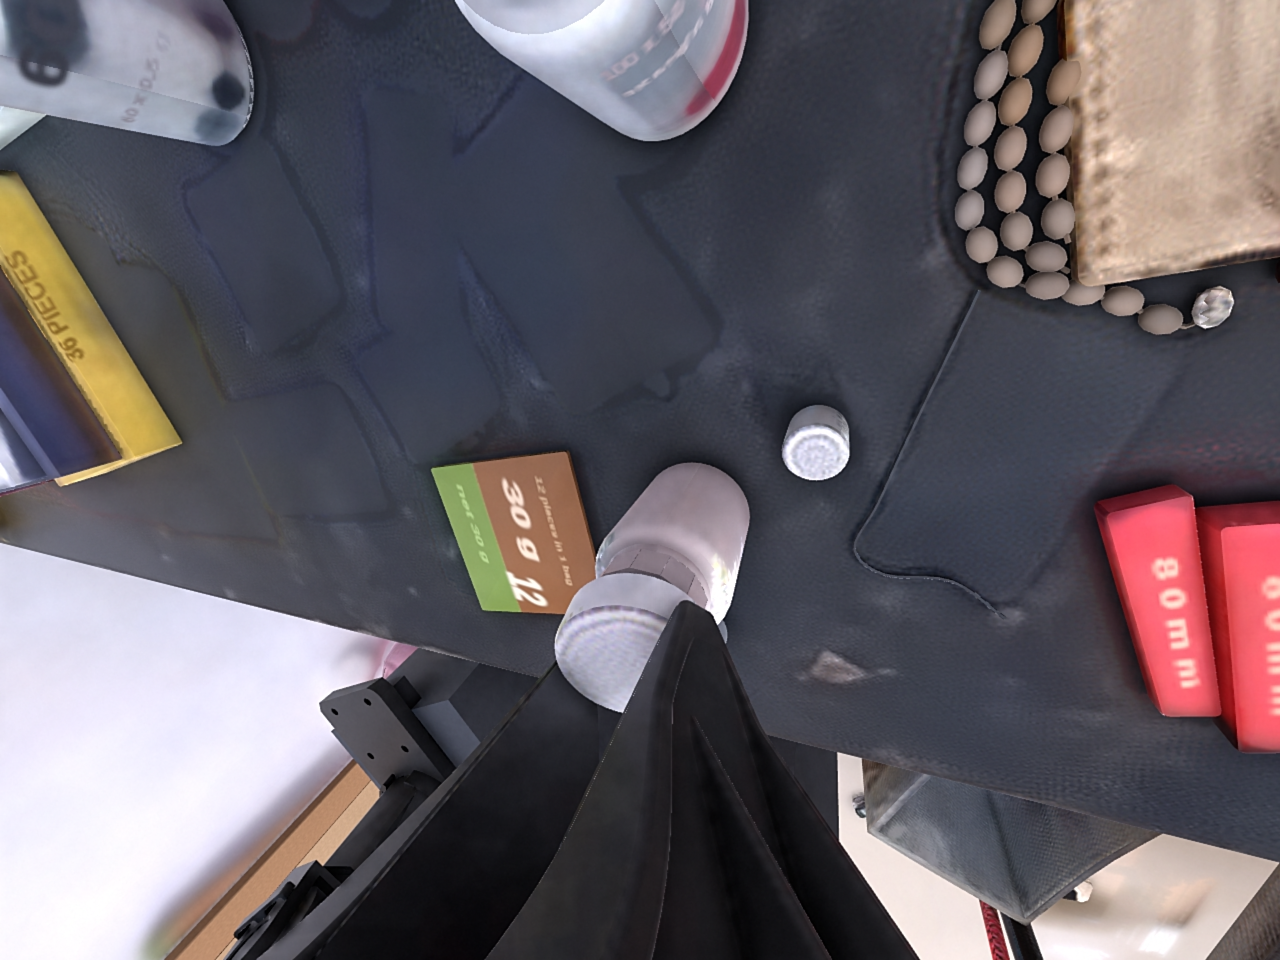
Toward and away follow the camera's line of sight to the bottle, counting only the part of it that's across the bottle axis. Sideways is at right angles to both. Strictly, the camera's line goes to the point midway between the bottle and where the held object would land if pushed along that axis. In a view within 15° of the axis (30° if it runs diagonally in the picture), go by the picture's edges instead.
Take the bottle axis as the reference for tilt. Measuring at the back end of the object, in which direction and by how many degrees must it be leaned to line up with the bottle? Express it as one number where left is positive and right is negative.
+9°
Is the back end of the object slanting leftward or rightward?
It slants rightward.
